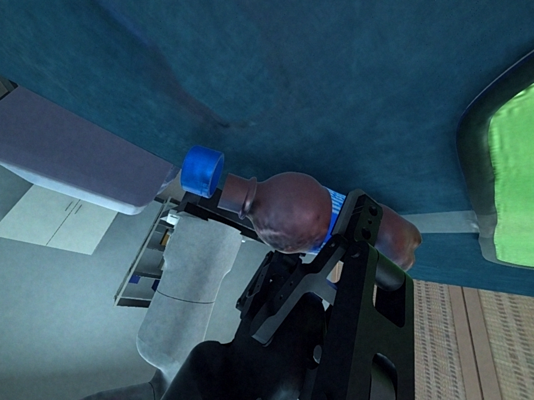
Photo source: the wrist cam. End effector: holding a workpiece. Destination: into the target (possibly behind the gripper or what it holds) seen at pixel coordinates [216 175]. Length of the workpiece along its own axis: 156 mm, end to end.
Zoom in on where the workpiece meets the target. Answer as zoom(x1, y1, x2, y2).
zoom(160, 80, 350, 270)
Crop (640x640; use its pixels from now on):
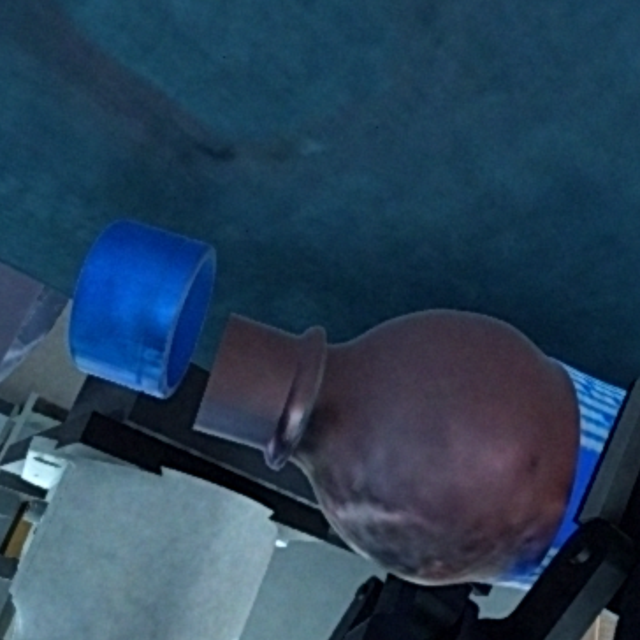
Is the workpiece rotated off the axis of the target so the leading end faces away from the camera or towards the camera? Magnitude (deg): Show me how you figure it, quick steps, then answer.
If it were straight, the workpiece would be seen about 83° from end-on
It's seen about 88° from end-on
Its rear end leans 88 - 83 = 5° away from the camera, so its leading end points towards the camera
So: 5° towards
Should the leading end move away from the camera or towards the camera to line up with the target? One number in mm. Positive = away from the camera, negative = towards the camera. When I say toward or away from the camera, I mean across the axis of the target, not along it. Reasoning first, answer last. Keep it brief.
Leading end at (210, 369), target at (190, 323)
Gap along the axis ≈ 4.8 mm
Pushed straight in, it lands at (187, 362)
Its miss has a component of 8.8 px away from the camera
Scale that way ≈ 0.88 px/mm
Offset = 8.8 / 0.88 = 10.0 mm
So: -10.0
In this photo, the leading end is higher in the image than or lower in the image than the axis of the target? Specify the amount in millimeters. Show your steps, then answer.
Leading end at (210, 369), target at (190, 323)
Gap along the axis ≈ 4.8 mm
Pushed straight in, it lands at (187, 362)
Its miss has a component of 38.2 px down in the image
Scale that way ≈ 5.09 px/mm
Offset = 38.2 / 5.09 = 7.5 mm
So: 7.5 mm lower
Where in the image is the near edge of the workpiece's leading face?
(207, 371)
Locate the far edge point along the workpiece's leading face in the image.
(212, 368)
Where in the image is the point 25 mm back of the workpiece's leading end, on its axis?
(323, 407)
